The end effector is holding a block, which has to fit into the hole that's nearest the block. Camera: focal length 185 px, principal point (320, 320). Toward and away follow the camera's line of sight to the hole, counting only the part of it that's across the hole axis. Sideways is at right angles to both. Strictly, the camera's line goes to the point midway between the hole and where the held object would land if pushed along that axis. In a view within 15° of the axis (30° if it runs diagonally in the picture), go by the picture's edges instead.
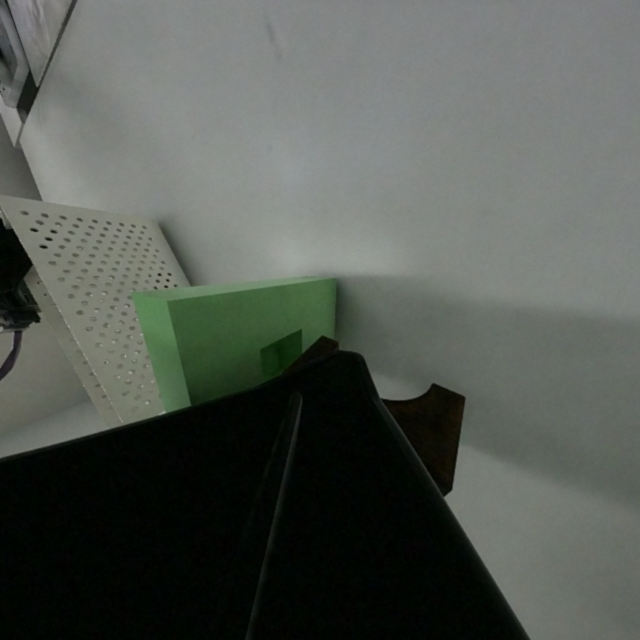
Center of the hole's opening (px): (285, 364)
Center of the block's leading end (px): (306, 373)
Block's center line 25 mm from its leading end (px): (351, 400)
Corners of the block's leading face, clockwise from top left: (278, 374), (322, 334), (325, 372), (290, 412)
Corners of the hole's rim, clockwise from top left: (259, 349), (302, 328), (302, 375), (265, 408)
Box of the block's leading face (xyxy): [278, 334, 325, 412]
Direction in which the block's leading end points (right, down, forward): [-0.80, -0.30, 0.52]
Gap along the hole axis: 11.2 mm
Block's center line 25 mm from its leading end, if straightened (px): (355, 390)
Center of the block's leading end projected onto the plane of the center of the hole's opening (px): (288, 366)
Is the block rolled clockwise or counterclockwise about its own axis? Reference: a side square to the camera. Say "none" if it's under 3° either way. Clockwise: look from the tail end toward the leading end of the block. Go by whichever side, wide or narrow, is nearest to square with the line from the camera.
Clockwise
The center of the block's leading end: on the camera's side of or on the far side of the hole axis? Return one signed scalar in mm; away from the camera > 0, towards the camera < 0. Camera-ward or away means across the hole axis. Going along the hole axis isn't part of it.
+3.7
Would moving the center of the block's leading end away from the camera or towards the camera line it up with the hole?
Towards
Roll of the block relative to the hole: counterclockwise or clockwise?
Counterclockwise
